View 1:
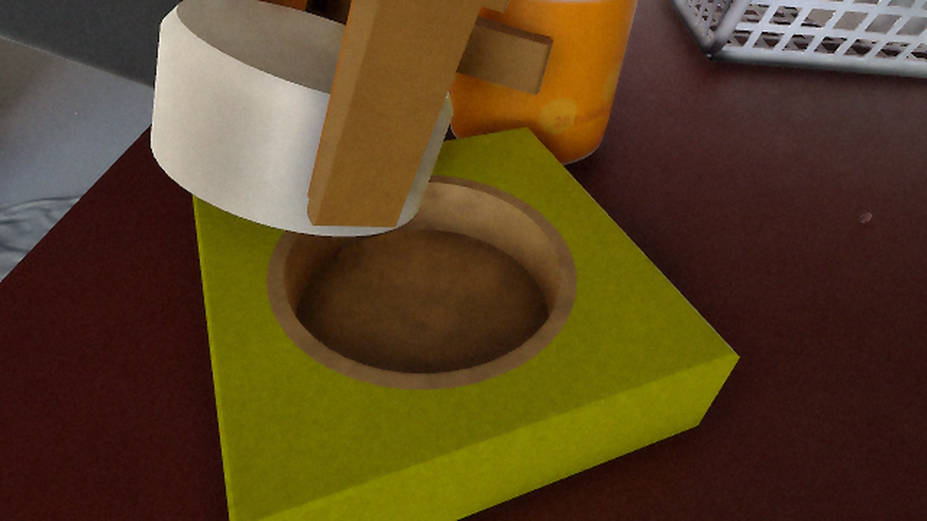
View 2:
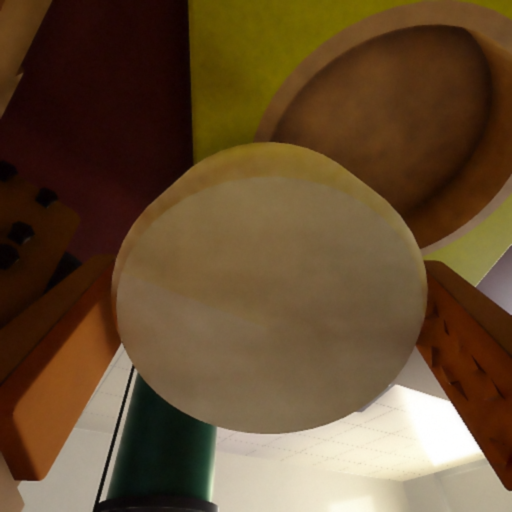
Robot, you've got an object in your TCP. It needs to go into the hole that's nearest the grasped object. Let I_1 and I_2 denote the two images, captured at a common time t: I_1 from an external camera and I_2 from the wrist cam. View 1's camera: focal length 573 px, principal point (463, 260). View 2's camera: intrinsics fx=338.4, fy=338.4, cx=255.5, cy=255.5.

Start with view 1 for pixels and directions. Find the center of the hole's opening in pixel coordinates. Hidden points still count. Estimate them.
(424, 261)

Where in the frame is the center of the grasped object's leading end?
(297, 163)

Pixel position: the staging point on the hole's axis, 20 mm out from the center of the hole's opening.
(425, 175)

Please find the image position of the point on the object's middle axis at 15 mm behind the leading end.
(314, 92)

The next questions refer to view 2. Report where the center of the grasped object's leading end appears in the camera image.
(266, 264)

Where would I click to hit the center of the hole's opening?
(388, 173)

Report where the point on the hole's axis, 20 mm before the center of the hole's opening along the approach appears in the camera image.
(423, 236)

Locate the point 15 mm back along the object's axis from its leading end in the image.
(267, 300)

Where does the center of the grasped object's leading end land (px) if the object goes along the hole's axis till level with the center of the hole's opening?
(264, 232)

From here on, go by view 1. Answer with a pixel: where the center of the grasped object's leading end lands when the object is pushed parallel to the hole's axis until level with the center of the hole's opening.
(304, 207)

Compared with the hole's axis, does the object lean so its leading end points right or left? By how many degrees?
19.2° left

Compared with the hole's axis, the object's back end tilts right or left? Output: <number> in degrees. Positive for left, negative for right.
-19.2

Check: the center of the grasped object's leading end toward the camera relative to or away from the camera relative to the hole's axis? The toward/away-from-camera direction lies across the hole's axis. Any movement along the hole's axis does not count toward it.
away

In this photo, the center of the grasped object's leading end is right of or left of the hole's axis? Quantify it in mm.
22.9 mm left

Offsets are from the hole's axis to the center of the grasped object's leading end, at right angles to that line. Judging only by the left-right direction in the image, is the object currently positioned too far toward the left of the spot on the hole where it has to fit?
Yes

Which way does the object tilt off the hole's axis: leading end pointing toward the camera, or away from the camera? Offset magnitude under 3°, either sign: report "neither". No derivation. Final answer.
toward

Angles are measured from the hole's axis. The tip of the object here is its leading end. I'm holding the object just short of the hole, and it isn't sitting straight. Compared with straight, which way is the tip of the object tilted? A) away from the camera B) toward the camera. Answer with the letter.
B

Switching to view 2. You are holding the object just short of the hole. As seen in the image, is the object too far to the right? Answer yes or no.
No

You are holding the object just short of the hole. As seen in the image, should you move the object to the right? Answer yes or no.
Yes

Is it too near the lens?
No
